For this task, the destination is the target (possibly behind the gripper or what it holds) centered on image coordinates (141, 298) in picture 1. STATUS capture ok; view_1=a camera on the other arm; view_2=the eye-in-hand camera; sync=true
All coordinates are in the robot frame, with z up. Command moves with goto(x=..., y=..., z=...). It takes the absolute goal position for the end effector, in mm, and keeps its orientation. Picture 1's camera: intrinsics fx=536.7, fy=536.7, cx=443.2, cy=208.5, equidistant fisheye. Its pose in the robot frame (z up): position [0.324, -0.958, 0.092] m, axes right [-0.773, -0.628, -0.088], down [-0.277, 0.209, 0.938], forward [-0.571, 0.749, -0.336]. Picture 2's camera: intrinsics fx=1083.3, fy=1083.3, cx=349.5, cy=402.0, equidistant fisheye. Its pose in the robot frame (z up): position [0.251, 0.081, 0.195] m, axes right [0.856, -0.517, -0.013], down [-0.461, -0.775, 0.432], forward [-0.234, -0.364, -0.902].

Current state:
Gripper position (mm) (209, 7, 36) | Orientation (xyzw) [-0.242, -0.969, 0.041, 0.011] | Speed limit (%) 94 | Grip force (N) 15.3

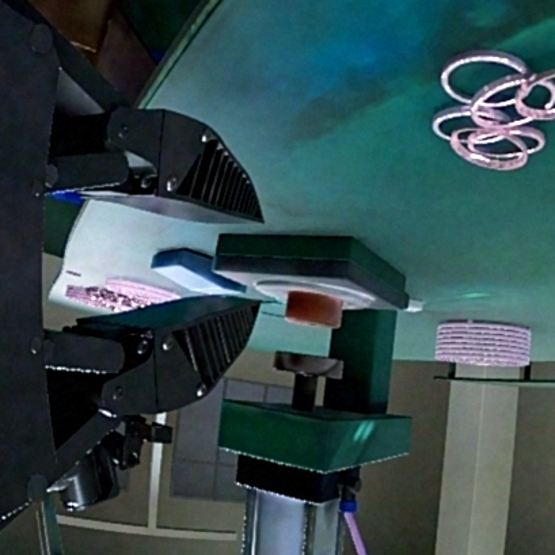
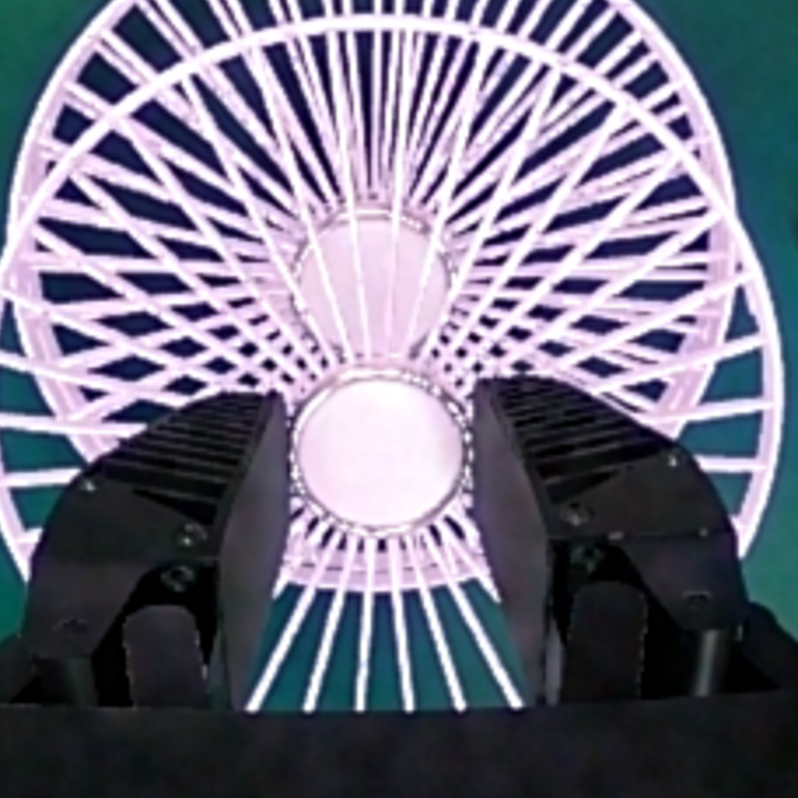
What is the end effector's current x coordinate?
209
